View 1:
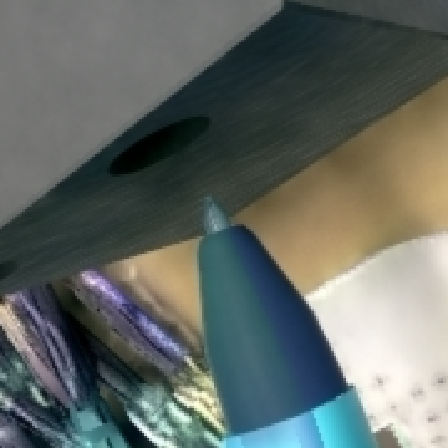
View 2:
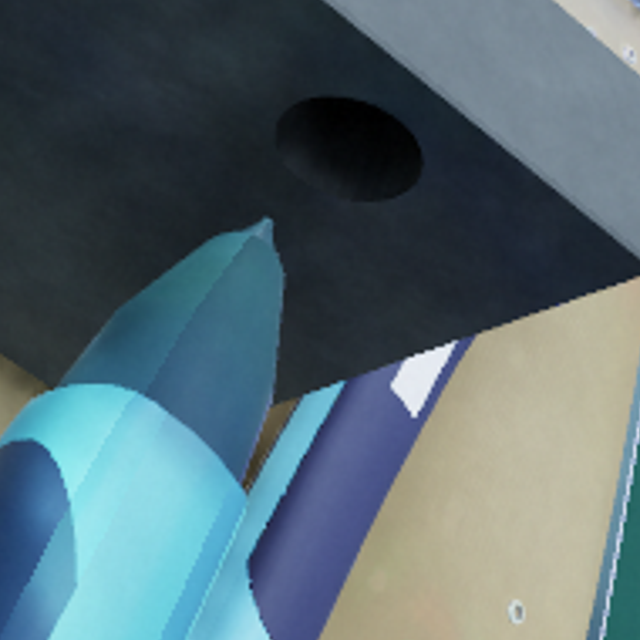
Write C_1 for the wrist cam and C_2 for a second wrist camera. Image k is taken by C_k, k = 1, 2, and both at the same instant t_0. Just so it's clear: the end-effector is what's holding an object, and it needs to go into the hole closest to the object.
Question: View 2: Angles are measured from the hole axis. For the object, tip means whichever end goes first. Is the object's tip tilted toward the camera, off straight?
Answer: No.

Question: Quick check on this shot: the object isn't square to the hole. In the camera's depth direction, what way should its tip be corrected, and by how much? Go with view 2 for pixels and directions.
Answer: Toward the camera, 7.7°

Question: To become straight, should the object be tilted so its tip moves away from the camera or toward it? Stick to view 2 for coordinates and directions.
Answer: It should be tilted so its tip moves toward the camera.

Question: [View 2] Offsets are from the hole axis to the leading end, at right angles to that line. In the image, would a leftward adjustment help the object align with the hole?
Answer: No

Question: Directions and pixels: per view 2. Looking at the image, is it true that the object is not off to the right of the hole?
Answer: Yes

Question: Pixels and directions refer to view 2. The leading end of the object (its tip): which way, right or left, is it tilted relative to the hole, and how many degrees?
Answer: Right, 5.6°

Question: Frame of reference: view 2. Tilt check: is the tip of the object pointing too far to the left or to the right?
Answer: right

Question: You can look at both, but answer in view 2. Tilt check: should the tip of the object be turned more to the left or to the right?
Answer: left

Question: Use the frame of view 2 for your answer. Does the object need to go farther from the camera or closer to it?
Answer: Closer to the camera, by 5.6 mm.

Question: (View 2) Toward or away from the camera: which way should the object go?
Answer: Toward the camera

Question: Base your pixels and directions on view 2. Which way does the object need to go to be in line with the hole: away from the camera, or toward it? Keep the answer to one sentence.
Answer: It needs to go toward the camera.
